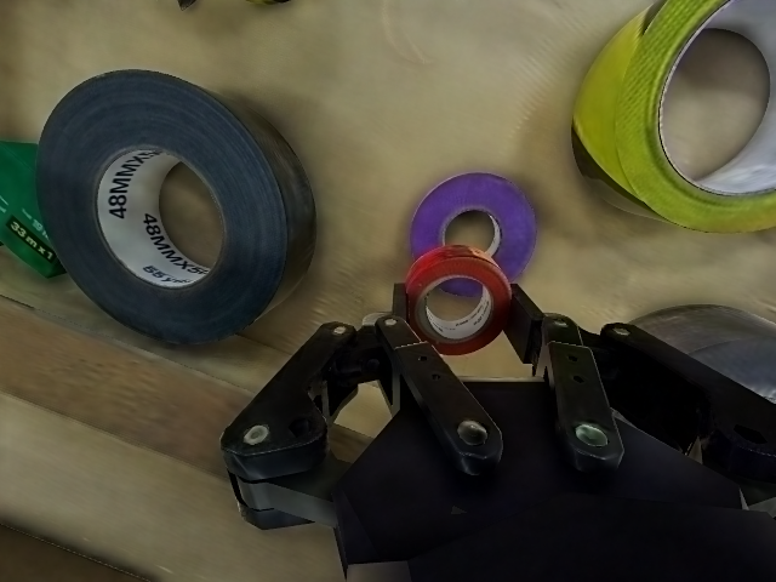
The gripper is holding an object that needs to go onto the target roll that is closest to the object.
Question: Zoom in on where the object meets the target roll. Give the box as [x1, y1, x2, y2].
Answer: [280, 50, 630, 400]
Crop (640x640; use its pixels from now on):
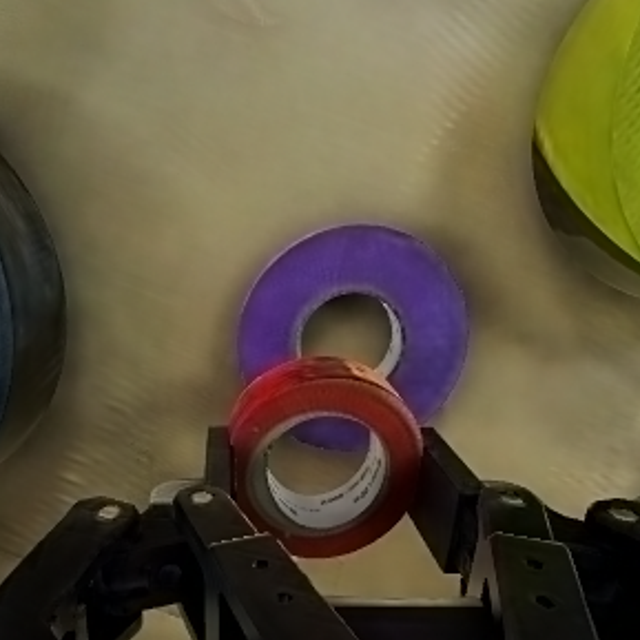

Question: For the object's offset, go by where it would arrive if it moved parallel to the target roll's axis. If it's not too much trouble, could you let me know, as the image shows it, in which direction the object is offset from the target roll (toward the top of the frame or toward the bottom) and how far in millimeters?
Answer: Toward the bottom of the frame, 21.6 mm

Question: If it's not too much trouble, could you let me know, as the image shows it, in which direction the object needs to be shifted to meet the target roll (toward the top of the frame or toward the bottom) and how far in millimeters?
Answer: Toward the top of the frame, 21.6 mm

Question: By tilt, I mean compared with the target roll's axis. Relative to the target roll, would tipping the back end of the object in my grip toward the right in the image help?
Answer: No

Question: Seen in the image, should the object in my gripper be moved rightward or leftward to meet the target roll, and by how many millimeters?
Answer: Rightward, 12.3 mm

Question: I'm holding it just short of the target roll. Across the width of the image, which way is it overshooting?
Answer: To the left.

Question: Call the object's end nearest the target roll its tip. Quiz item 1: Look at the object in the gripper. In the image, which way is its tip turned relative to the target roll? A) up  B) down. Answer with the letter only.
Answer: A

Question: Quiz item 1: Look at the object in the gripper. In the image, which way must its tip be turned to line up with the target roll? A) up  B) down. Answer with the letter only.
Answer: B

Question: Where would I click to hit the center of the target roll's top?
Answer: [351, 345]

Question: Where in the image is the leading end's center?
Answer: [314, 445]

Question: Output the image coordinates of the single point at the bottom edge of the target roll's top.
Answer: [342, 452]

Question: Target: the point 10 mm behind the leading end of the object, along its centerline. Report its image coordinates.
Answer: [320, 462]

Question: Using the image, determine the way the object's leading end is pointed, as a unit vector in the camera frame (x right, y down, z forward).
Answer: [0.02, -0.43, 0.90]

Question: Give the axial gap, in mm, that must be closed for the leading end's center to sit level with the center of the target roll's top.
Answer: Unclear from nearly end-on: roughly 32 to 54 mm. A side view would settle it.

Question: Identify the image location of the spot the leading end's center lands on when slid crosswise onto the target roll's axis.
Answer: [366, 370]

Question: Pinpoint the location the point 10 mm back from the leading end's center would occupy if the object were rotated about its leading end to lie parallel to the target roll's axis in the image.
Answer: [316, 458]

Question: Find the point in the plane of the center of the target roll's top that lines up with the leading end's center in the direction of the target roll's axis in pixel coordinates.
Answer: [309, 408]
